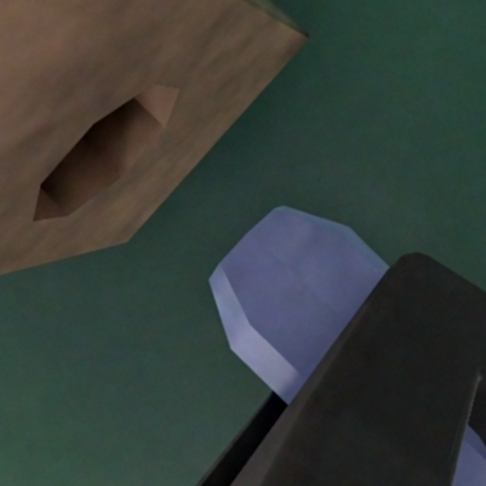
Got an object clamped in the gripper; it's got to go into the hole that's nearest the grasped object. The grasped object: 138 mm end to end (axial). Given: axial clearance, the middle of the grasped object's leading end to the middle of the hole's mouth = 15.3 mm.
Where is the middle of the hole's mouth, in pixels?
(108, 153)

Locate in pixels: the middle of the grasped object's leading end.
(246, 241)

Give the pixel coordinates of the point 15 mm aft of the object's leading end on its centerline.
(360, 353)

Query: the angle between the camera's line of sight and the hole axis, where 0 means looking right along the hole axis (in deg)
73

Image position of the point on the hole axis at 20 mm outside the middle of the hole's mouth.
(257, 300)

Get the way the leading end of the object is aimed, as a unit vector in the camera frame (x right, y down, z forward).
[-0.72, -0.68, 0.13]

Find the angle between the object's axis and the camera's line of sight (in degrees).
84

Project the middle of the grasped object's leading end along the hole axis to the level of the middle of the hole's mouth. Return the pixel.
(136, 133)

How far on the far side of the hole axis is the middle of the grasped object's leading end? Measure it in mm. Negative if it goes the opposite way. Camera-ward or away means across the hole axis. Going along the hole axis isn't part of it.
1.7

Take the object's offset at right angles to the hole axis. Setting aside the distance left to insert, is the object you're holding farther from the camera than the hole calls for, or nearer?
Farther

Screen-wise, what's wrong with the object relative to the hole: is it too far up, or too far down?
It's too far up on the screen.

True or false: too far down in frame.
False

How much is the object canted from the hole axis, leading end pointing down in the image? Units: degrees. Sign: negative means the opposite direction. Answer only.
0

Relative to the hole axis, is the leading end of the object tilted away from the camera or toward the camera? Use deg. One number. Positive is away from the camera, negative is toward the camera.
-1

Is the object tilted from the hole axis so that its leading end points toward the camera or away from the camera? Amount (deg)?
1 degree toward

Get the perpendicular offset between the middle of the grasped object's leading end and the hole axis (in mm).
3.6
